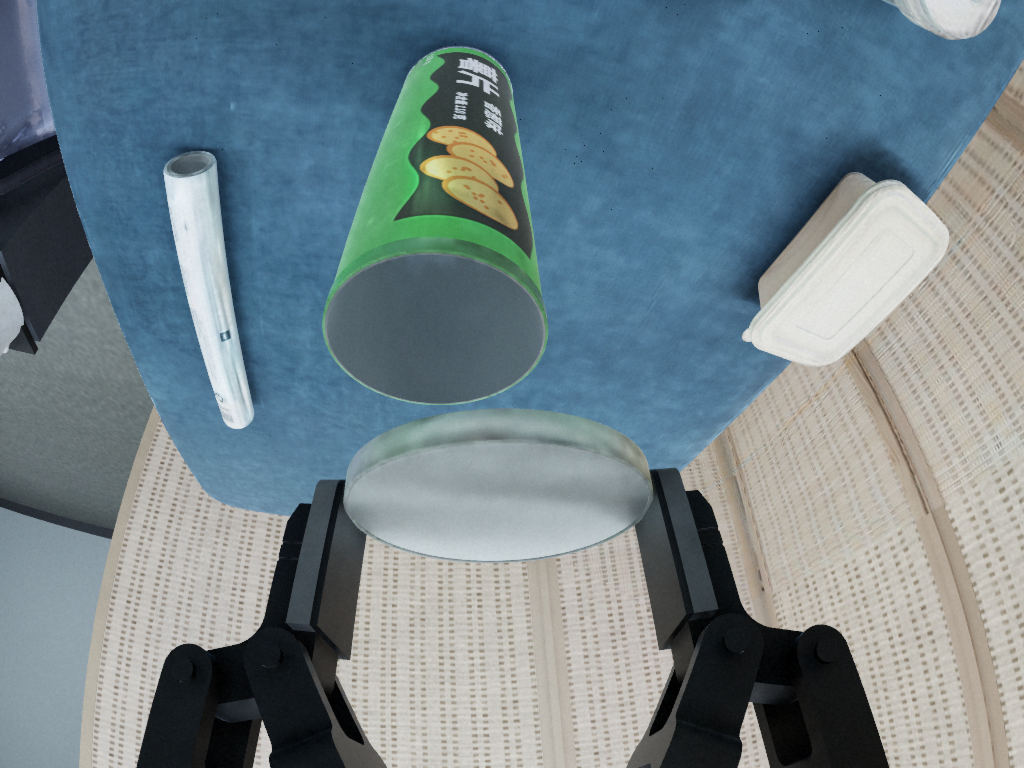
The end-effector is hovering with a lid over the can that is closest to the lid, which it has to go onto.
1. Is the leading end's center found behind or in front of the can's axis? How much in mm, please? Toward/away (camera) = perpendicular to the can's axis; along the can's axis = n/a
In front, 4.7 mm
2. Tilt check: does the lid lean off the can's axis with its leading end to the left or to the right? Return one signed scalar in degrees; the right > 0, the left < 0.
+1
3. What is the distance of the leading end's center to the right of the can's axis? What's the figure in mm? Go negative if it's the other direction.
+16.9
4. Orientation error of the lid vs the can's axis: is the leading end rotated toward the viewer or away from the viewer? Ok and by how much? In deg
0°
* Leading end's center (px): [498, 492]
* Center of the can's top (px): [434, 340]
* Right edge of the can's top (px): [547, 342]
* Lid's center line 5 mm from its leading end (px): [498, 512]
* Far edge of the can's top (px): [437, 406]
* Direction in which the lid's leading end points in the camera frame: [-0.04, -0.80, 0.60]
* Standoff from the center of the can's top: 50.7 mm
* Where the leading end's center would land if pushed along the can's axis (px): [492, 330]
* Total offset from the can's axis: 17.5 mm
